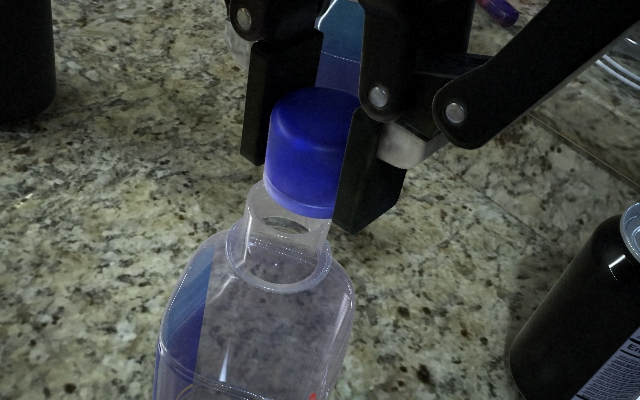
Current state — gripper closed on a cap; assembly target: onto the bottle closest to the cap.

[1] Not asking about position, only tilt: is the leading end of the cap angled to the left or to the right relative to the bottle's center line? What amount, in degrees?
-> 5° right

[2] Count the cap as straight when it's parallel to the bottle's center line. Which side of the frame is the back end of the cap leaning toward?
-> Left

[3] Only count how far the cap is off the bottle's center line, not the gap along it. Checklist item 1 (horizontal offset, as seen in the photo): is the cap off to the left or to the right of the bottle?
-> Right

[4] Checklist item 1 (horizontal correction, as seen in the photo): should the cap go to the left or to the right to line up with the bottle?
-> Left

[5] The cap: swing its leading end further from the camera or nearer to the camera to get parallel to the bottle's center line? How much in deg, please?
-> 1° further

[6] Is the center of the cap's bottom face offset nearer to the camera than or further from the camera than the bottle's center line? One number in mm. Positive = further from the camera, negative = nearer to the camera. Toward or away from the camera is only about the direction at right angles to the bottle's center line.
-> +4

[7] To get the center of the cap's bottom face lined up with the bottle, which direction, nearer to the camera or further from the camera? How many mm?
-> 4 mm nearer
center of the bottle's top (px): (290, 205)
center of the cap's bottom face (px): (317, 181)
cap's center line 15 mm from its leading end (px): (324, 139)
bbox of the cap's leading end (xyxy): [263, 147, 370, 219]
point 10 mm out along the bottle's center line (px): (296, 180)
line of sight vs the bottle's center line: 45°
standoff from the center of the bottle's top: 8 mm
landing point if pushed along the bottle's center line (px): (311, 200)
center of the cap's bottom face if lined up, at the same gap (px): (295, 186)
